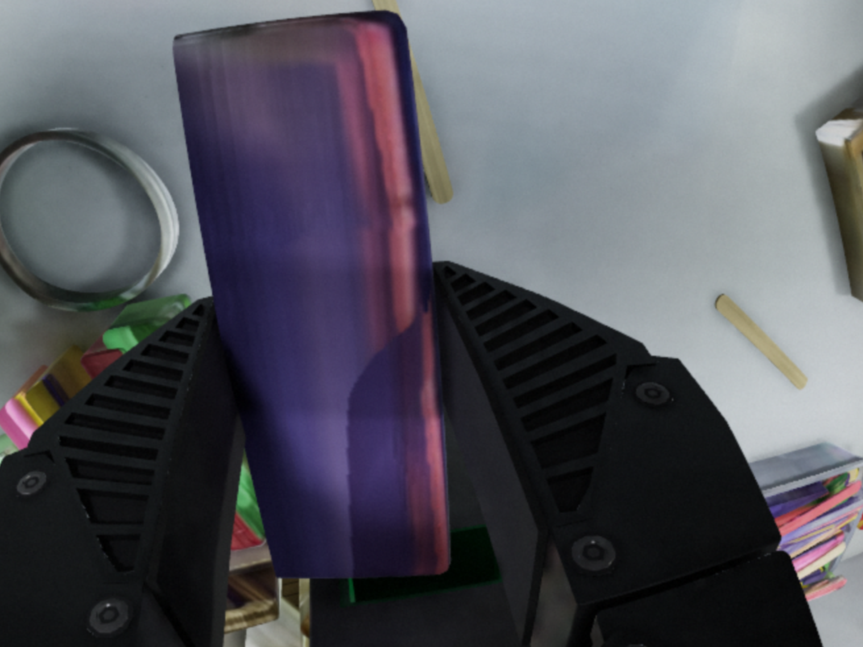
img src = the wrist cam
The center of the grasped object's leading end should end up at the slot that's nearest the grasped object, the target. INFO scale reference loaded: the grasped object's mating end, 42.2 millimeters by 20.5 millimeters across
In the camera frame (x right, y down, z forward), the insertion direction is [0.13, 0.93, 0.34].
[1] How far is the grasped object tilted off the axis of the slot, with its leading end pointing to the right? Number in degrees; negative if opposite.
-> -1
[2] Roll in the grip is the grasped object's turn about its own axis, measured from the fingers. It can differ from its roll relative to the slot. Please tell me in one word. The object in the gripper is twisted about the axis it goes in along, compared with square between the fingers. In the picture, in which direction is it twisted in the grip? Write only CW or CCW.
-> CW
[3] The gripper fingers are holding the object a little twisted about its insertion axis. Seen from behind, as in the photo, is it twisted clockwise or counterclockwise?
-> Clockwise
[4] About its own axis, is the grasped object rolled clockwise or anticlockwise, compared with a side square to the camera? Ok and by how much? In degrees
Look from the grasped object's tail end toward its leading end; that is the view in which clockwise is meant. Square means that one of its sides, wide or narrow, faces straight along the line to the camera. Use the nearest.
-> Clockwise, 7°
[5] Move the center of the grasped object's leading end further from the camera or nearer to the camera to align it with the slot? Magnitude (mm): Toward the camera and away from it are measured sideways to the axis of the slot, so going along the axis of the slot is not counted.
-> Further, 3 mm
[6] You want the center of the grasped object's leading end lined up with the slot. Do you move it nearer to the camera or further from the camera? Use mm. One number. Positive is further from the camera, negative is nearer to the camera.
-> 3
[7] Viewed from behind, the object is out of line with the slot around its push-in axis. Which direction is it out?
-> Clockwise
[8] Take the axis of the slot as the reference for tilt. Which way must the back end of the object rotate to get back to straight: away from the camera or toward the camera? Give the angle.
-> Away from the camera, 6°
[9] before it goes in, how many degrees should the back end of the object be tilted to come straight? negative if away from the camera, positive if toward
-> -6°
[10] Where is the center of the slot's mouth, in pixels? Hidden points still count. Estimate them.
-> (428, 562)
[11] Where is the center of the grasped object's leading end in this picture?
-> (363, 552)
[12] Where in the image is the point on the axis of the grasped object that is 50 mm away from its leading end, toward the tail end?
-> (342, 391)
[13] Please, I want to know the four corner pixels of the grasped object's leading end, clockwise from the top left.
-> (287, 528), (443, 520), (449, 577), (278, 583)
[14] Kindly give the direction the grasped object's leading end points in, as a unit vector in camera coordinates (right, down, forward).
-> [0.11, 0.89, 0.44]
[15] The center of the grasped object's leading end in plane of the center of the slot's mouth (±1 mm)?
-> No
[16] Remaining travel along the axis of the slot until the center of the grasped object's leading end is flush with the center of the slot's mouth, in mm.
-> 9 mm
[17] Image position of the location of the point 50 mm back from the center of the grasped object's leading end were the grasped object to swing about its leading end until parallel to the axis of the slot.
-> (337, 379)
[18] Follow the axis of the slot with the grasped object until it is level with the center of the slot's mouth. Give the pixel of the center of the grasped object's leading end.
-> (367, 577)
